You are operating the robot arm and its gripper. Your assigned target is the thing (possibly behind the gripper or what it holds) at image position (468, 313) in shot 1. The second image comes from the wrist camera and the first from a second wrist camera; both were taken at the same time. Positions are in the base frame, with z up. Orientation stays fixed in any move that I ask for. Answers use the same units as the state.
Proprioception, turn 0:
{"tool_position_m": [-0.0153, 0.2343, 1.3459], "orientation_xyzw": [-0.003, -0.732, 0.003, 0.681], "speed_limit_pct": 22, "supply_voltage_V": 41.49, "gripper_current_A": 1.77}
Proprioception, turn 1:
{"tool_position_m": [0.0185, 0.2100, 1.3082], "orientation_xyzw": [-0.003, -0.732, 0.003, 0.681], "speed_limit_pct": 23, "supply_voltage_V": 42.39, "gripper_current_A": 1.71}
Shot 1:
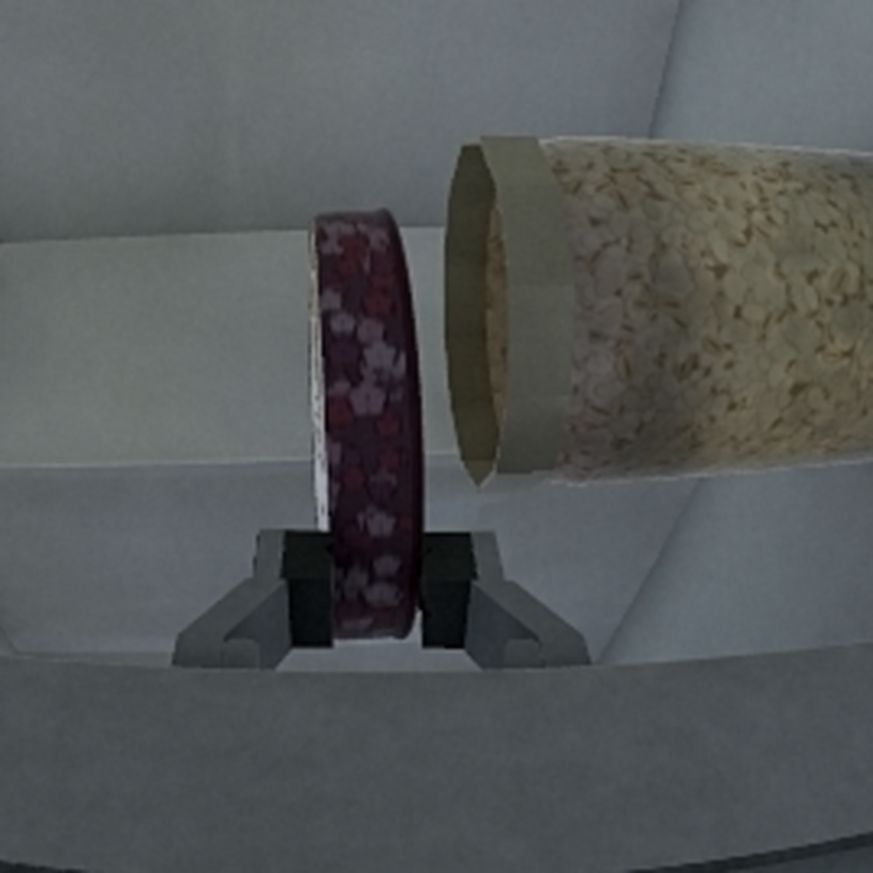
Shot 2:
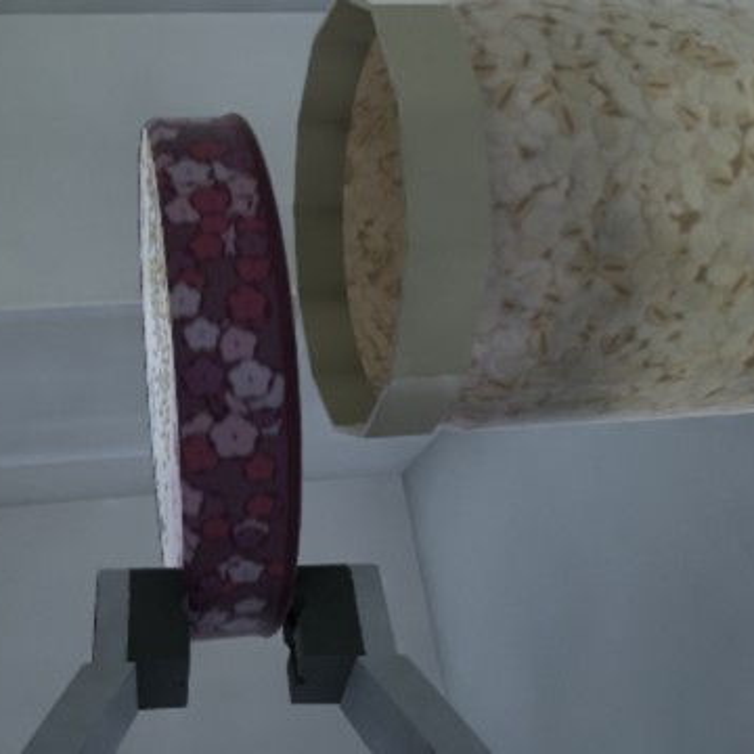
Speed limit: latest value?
23%
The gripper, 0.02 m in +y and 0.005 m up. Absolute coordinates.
[0.0185, 0.2300, 1.3132]
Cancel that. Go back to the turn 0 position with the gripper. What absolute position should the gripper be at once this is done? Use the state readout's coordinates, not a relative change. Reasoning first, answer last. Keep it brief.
Now at [0.0185, 0.2100, 1.3082]
Move by [-0.0338, 0.0243, 0.0377]
x: 0.0185 - 0.0338 = -0.0153
y: 0.2100 + 0.0243 = 0.2343
z: 1.3082 + 0.0377 = 1.3459
So: [-0.0153, 0.2343, 1.3459]
